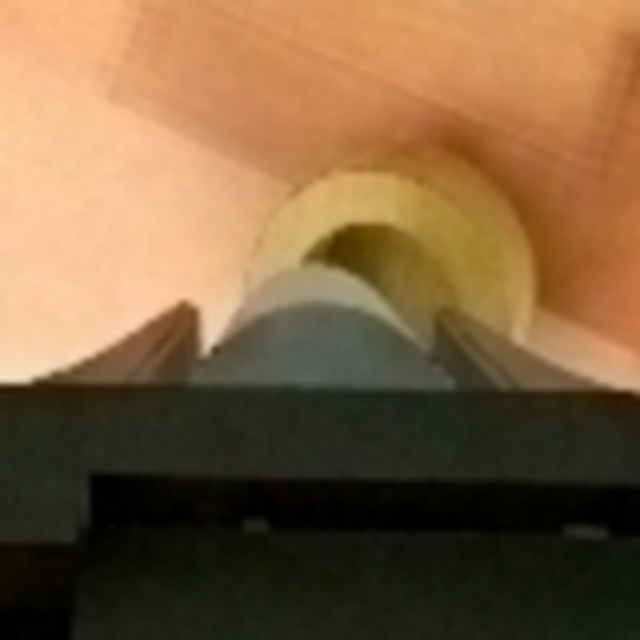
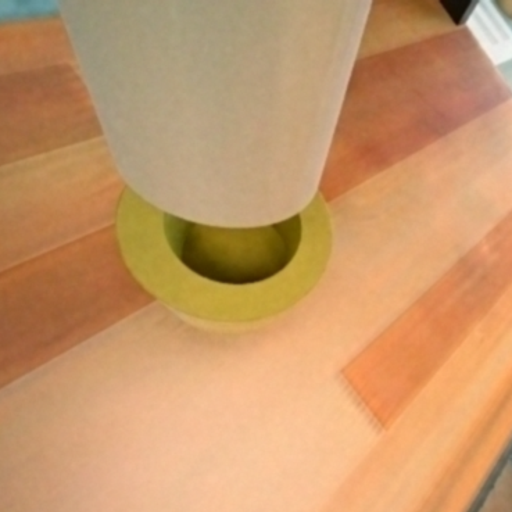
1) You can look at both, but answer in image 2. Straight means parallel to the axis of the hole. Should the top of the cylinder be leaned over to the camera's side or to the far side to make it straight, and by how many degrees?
To the camera's side, 17 degrees.

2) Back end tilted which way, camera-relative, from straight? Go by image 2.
Away from the camera.

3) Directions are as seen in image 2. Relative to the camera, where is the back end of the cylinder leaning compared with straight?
Away from the camera

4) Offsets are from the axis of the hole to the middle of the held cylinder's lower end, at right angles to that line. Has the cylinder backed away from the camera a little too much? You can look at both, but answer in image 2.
No

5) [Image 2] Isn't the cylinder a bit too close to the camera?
Yes

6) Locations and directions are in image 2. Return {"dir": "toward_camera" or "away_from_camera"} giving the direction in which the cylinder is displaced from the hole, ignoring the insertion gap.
{"dir": "toward_camera"}

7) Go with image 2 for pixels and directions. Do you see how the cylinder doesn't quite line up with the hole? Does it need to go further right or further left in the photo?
It needs to go further right.
